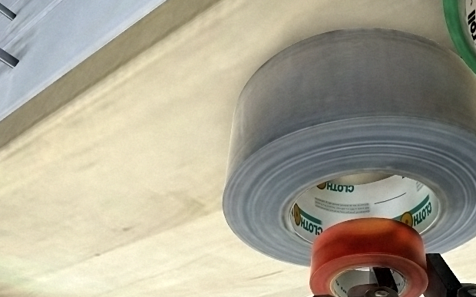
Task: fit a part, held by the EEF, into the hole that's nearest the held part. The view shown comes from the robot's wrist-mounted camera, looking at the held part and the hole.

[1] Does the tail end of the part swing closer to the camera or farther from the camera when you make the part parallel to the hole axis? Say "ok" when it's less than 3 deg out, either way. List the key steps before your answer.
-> If it were straight, the part would be seen about 66° from end-on
It's seen about 55° from end-on
Its tail end leans 66 - 55 = 11° closer to the camera, so its leading end points farther from the camera
=> farther

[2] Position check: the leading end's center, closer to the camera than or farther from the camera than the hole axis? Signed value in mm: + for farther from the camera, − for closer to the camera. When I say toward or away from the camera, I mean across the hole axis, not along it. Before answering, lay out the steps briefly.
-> Leading end at (367, 252), hole at (364, 218)
Gap along the axis ≈ 18.5 mm
Pushed straight in, it lands at (364, 219)
Its miss has a component of 0.8 px farther from the camera
Scale that way ≈ 0.97 px/mm
Offset = 0.8 / 0.97 = 0.8 mm
=> 0.8

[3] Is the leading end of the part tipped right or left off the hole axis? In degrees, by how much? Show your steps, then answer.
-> Leading end at (367, 252)
10 mm back along its center line: (368, 270)
If it were straight, that would be at (369, 271)
The difference has a component of 0.3 px left
At about 2.14 px/mm, that's 0.3 / 2.14 = 0.1 mm
Its tail end leans asin(0.1 / 10) = 1° that way, so its leading end points right
=> right, 1 deg

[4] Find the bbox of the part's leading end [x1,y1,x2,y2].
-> [311, 217, 423, 280]

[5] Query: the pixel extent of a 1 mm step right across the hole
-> 2.0

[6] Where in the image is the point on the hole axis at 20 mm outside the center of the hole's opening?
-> (367, 254)
